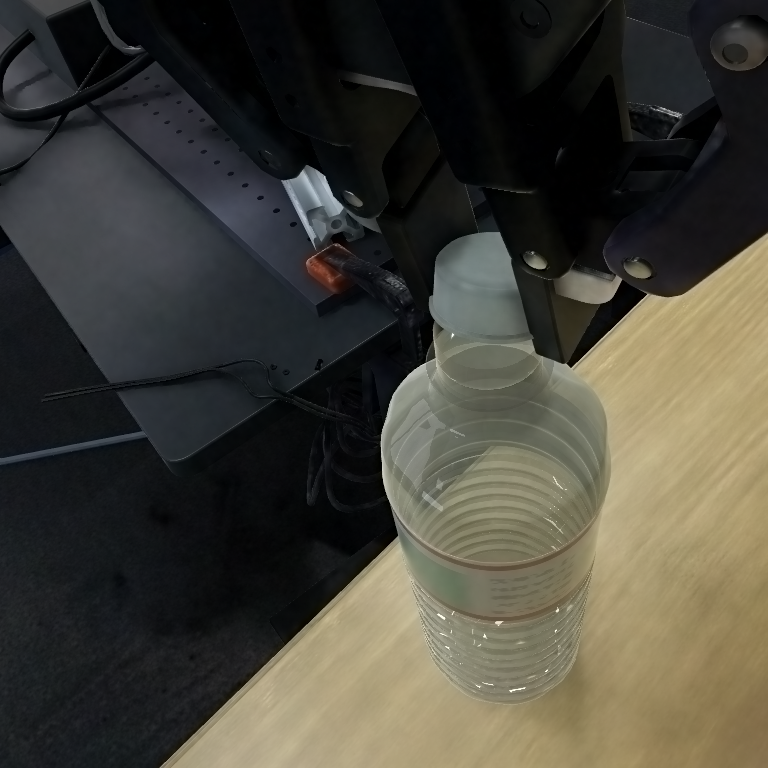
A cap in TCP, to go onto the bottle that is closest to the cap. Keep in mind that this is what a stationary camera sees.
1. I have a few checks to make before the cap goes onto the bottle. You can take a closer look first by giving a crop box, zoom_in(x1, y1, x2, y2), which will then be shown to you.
zoom_in(350, 220, 580, 450)
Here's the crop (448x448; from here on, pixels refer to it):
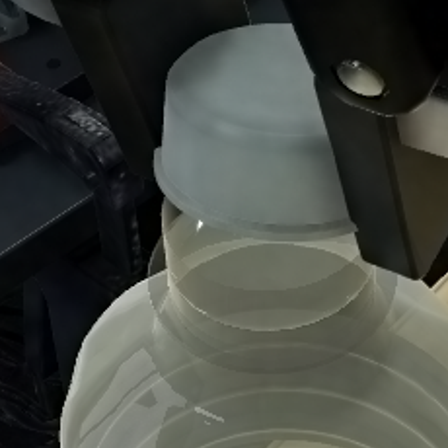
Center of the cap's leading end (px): (279, 169)
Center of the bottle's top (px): (269, 250)
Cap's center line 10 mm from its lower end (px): (286, 94)
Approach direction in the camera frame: [0.14, 0.63, 0.76]
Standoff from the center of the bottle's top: 11 mm
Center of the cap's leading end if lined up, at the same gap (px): (266, 186)
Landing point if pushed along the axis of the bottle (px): (281, 232)
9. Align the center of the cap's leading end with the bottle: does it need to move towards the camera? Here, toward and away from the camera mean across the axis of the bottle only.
Yes
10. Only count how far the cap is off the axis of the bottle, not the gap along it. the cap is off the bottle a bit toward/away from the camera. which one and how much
away, 3 mm
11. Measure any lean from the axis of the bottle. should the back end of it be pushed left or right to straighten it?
left
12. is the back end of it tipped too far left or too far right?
right
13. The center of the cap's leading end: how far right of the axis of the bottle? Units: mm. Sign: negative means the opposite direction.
+2
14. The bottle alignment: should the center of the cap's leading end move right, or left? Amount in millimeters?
2 mm left
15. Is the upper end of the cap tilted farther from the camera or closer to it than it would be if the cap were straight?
farther
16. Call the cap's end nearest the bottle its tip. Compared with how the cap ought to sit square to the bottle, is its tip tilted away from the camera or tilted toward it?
Toward it
